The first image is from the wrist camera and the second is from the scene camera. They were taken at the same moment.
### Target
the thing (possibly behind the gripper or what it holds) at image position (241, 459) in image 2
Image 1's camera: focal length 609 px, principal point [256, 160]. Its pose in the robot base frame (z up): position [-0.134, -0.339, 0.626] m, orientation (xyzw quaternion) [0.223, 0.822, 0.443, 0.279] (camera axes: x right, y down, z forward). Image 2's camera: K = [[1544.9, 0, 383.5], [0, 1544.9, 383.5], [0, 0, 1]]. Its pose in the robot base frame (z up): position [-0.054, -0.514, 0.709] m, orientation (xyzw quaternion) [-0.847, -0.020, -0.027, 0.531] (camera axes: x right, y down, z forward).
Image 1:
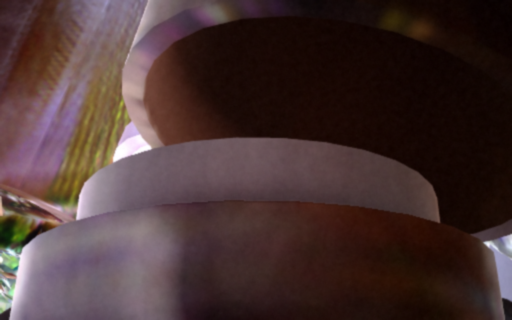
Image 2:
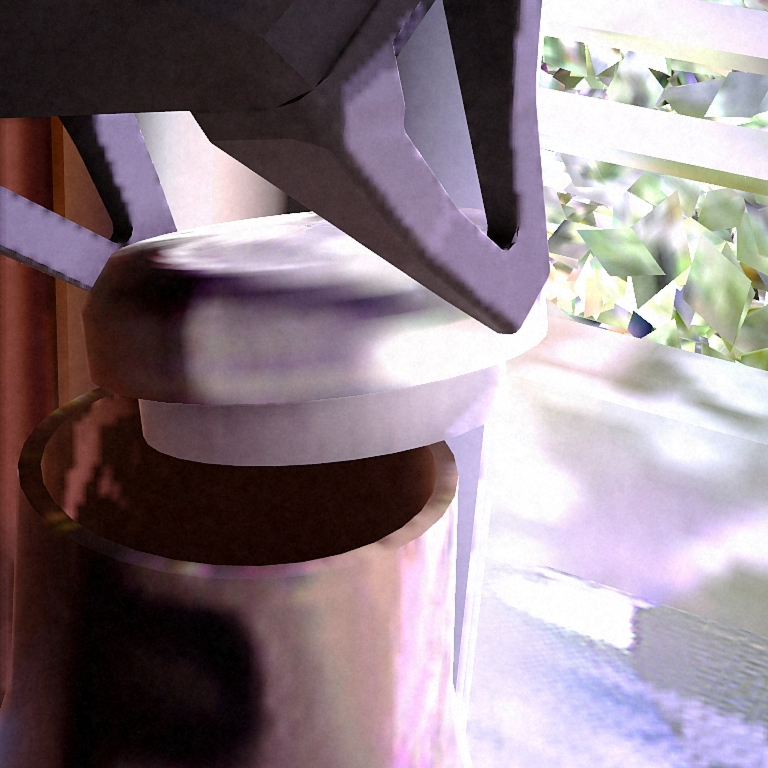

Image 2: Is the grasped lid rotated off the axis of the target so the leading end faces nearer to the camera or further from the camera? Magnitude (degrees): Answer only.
13° nearer
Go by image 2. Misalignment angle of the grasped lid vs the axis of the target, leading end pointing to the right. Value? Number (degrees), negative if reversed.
9
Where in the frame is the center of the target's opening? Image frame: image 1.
[332, 155]
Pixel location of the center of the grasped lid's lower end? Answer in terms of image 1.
[257, 214]
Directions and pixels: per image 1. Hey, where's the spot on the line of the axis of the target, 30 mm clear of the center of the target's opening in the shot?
[293, 315]
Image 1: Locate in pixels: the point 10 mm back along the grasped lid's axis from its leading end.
[257, 266]
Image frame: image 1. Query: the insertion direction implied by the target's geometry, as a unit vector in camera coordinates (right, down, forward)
[0.26, -0.85, 0.45]
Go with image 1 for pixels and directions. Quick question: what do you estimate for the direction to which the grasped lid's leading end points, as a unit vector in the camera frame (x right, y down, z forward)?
[0.01, -0.91, 0.41]
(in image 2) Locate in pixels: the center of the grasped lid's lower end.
[325, 411]
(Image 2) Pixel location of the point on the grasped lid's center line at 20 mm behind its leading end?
[314, 303]
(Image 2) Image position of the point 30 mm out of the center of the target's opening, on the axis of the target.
[245, 309]
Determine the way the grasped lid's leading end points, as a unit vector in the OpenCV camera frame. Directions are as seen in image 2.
[0.09, 0.97, 0.24]
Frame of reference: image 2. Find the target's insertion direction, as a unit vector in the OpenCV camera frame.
[-0.07, 0.90, 0.43]
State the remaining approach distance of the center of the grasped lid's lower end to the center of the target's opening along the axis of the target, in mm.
10.6 mm
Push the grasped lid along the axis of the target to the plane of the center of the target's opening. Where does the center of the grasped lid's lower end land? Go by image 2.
[322, 462]
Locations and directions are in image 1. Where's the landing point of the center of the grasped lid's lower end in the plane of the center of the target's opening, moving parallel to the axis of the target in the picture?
[271, 167]
